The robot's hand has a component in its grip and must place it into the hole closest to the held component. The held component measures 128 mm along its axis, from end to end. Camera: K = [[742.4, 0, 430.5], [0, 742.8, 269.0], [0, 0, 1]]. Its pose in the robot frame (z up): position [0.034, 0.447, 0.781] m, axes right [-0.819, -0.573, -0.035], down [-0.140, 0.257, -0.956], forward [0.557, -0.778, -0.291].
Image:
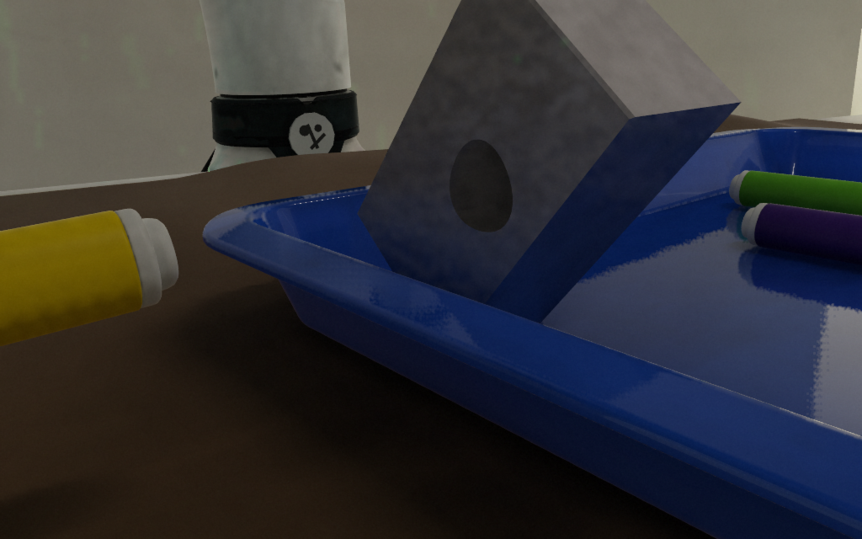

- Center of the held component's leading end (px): [169, 252]
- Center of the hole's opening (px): [479, 188]
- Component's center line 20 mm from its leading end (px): [28, 284]
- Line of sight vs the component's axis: 76°
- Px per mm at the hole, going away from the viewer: 3.1
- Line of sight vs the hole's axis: 49°
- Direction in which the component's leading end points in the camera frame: [0.81, -0.24, 0.53]
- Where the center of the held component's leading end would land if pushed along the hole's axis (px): [484, 189]
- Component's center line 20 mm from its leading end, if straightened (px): [28, 279]

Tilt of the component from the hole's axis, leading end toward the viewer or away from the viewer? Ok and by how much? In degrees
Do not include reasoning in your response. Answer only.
Toward, 4°

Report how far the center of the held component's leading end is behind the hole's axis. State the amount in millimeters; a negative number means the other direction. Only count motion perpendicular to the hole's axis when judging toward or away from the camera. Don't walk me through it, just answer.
-2

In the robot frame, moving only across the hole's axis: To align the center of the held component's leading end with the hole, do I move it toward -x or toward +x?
+x

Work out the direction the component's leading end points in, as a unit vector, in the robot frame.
[-0.34, -0.94, 0.05]

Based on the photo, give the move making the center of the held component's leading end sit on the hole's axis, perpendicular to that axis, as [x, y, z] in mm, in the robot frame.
[1.6, -0.5, 0.1]

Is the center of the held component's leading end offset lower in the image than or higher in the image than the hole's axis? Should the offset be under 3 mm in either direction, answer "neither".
neither

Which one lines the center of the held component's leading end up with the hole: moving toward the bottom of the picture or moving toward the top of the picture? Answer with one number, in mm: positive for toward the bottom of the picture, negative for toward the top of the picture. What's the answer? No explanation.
-1

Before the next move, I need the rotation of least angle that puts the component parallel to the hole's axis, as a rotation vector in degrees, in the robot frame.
[3, -1, 3]
